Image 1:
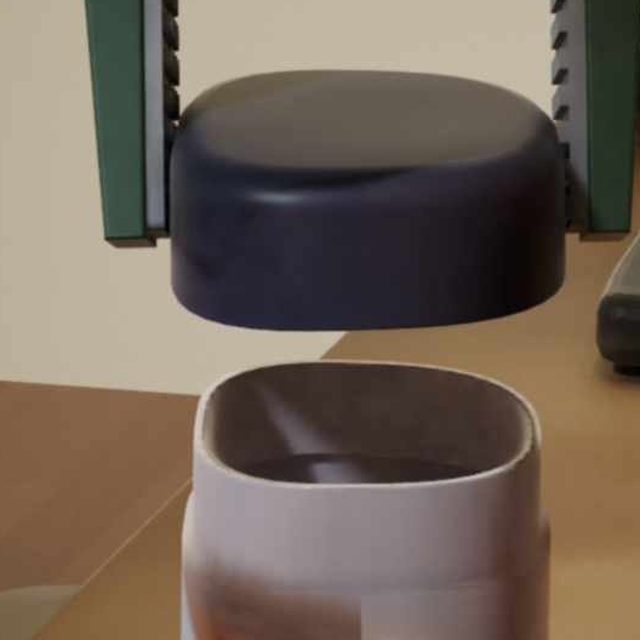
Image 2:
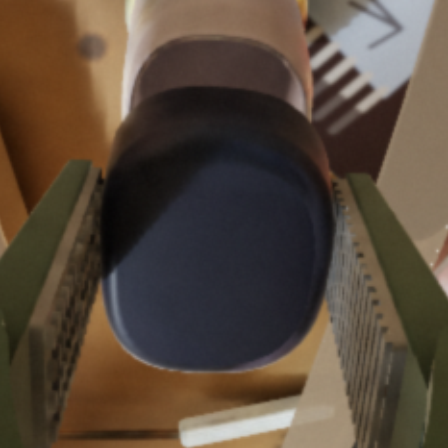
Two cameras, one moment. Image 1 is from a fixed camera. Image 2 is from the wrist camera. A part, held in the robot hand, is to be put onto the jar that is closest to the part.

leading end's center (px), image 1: (368, 264)
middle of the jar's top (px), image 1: (368, 419)
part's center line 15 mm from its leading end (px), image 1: (369, 138)
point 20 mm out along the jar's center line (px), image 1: (369, 254)
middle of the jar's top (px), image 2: (217, 145)
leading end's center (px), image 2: (216, 216)
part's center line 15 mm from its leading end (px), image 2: (216, 264)
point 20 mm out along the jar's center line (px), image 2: (218, 200)
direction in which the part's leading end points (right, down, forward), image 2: [0.07, -0.63, 0.77]
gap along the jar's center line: 19.8 mm
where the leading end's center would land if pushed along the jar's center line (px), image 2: (216, 161)
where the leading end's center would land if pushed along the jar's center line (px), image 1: (367, 429)

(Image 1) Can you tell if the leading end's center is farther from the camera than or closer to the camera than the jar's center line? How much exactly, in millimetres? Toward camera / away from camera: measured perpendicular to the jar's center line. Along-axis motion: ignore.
closer, 4.2 mm

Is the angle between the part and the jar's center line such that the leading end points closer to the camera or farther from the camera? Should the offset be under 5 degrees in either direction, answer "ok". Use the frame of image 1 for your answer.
ok

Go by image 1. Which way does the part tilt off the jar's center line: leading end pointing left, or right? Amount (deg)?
0 degrees

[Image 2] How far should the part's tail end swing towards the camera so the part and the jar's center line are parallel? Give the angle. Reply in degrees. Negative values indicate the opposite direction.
0

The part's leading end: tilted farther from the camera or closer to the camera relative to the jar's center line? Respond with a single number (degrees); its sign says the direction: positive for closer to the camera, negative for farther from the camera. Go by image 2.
0

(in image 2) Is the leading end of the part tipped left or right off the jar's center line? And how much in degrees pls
0 degrees
